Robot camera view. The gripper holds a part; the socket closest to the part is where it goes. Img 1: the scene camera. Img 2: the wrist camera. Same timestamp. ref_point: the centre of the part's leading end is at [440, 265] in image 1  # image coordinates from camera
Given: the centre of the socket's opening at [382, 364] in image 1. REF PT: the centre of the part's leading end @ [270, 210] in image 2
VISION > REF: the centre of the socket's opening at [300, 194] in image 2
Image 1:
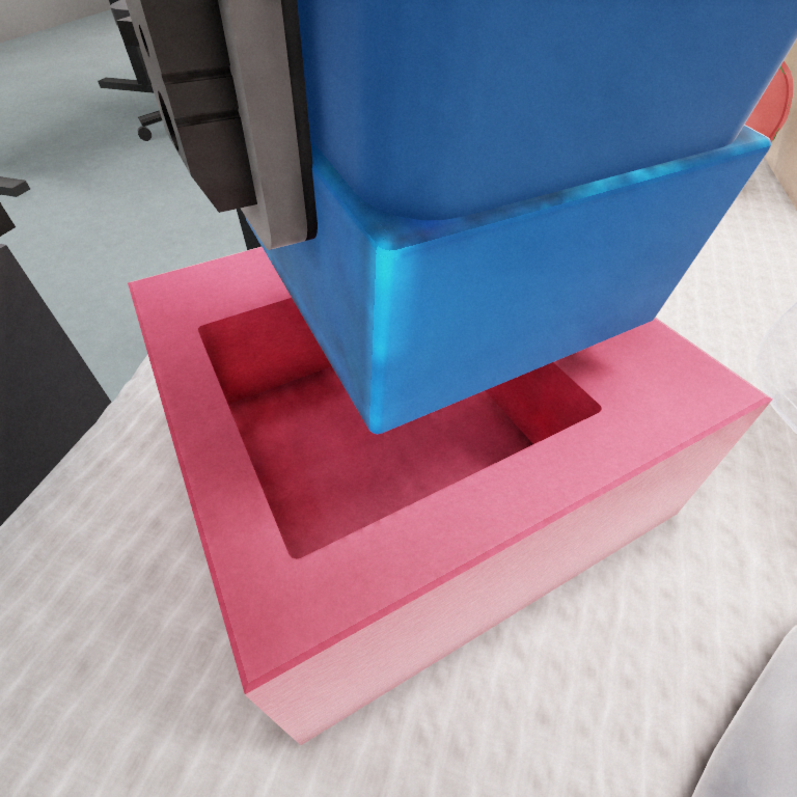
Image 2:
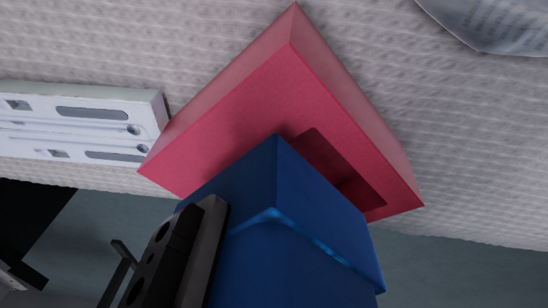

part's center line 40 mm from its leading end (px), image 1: [478, 45]
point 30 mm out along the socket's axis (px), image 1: [377, 244]
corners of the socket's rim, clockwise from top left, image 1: [196, 327], [434, 253], [605, 409], [292, 562]
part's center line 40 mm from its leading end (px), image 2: [266, 299]
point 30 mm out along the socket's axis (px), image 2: [298, 246]
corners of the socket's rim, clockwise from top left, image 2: [214, 184], [313, 126], [388, 204], [292, 236]
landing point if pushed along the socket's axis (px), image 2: [274, 181]
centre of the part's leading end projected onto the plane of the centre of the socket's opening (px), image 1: [436, 330]

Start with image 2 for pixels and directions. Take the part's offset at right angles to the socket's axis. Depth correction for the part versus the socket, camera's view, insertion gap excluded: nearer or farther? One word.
farther

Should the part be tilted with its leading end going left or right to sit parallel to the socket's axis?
right

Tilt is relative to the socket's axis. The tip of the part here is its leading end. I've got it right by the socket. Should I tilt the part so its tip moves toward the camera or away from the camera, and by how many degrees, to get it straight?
Tip toward the camera, 6°

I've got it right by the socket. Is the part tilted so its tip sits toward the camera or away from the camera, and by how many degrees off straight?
Tip away from the camera, 6°
